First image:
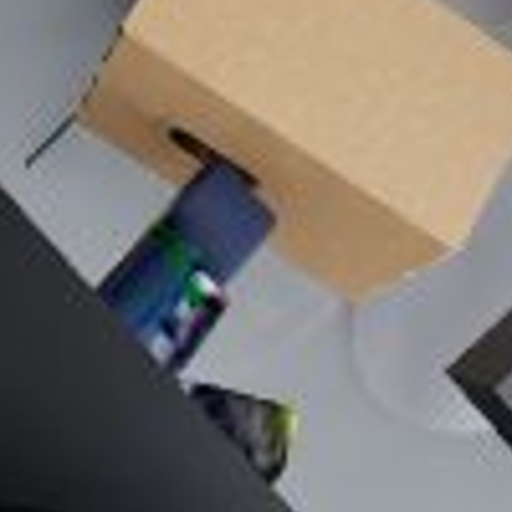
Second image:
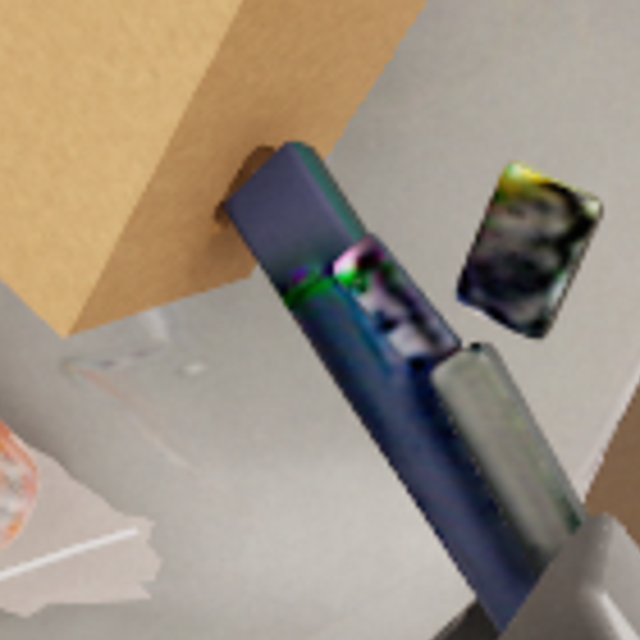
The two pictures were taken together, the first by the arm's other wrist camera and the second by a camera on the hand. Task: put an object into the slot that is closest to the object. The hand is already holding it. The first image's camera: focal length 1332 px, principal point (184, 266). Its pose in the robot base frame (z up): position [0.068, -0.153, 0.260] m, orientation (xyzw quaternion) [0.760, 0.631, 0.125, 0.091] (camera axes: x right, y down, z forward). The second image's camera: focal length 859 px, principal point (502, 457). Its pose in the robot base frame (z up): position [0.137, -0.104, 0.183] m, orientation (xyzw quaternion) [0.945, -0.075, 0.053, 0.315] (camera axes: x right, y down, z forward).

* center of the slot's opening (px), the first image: (214, 160)
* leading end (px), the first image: (244, 190)
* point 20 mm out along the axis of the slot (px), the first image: (147, 269)
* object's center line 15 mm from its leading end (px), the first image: (184, 257)
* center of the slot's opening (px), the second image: (240, 190)
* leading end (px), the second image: (263, 170)
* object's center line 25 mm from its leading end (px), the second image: (367, 335)
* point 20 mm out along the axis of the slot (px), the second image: (348, 295)
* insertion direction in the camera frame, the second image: [-0.71, -0.70, -0.02]
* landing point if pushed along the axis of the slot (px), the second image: (249, 157)
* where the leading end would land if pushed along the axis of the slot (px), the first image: (252, 177)
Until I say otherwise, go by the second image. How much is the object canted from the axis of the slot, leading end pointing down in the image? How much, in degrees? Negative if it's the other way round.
-13
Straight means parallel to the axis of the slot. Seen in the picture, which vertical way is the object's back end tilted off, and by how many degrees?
Down, 13°
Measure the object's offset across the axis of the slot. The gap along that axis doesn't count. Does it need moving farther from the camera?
Yes.
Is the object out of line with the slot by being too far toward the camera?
Yes
